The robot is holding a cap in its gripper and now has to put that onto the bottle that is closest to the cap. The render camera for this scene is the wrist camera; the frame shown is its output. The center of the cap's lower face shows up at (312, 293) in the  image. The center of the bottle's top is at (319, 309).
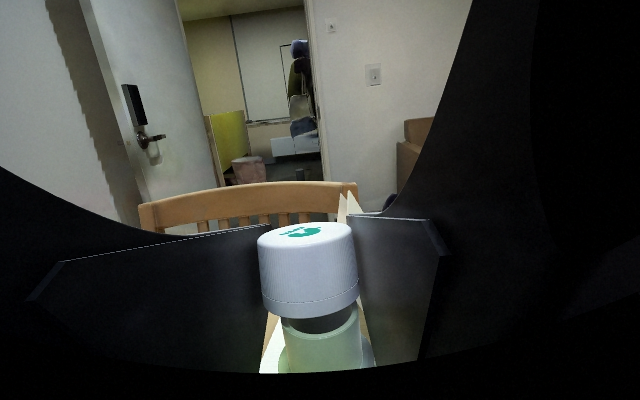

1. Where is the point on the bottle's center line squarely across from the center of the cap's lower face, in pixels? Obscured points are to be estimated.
(317, 296)

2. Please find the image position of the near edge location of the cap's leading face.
(315, 318)

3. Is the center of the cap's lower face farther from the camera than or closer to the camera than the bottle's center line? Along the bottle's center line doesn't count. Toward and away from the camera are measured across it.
farther

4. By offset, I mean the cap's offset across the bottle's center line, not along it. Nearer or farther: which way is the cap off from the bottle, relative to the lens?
Farther

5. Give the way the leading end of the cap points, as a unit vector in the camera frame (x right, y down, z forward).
[0.12, 0.99, 0.12]

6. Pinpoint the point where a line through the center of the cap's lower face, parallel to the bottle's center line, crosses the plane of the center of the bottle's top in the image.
(313, 307)

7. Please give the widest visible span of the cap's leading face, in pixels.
98 px

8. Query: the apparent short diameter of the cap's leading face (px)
42 px

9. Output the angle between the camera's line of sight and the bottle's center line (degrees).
52°

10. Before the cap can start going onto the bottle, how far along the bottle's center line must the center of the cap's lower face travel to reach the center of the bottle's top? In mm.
5.1 mm

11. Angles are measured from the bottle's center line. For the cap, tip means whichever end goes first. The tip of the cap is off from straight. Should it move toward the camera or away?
away

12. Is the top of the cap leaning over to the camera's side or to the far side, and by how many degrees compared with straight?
To the far side, 11 degrees.

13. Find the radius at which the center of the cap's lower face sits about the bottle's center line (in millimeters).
2.2 mm
